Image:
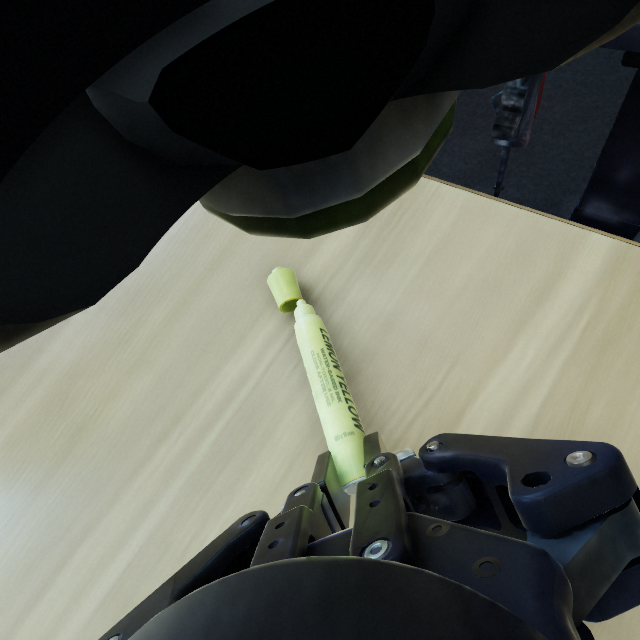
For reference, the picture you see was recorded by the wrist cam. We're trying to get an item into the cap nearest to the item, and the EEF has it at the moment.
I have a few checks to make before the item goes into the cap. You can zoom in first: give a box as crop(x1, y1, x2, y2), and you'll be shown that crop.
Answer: crop(260, 260, 360, 360)
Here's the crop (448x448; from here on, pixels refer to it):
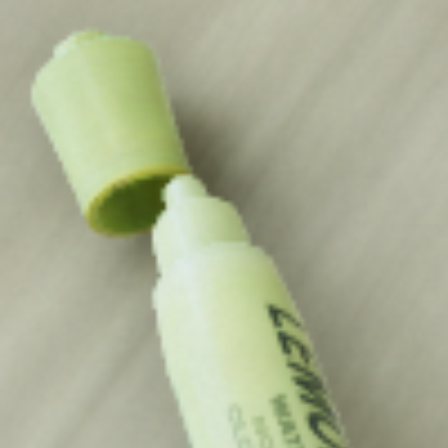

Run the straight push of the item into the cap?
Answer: Not yet. Swing the item's tail end 2.3° right and 11.0° farther from the camera, pivoting on its leading end. Move the item 6.0 mm left and 5.0 mm farther from the camera. Then guide it straight in.
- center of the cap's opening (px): (141, 204)
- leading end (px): (179, 178)
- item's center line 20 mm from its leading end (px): (216, 289)
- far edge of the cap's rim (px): (150, 225)
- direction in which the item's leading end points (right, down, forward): [-0.27, -0.74, 0.62]
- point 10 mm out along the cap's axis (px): (164, 264)
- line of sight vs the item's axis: 47.9°
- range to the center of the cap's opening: 24.1 cm
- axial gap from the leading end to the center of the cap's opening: 1.4 mm
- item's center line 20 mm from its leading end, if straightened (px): (227, 303)
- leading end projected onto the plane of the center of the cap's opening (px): (176, 170)
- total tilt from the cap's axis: 11.2°
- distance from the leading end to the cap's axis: 7.8 mm
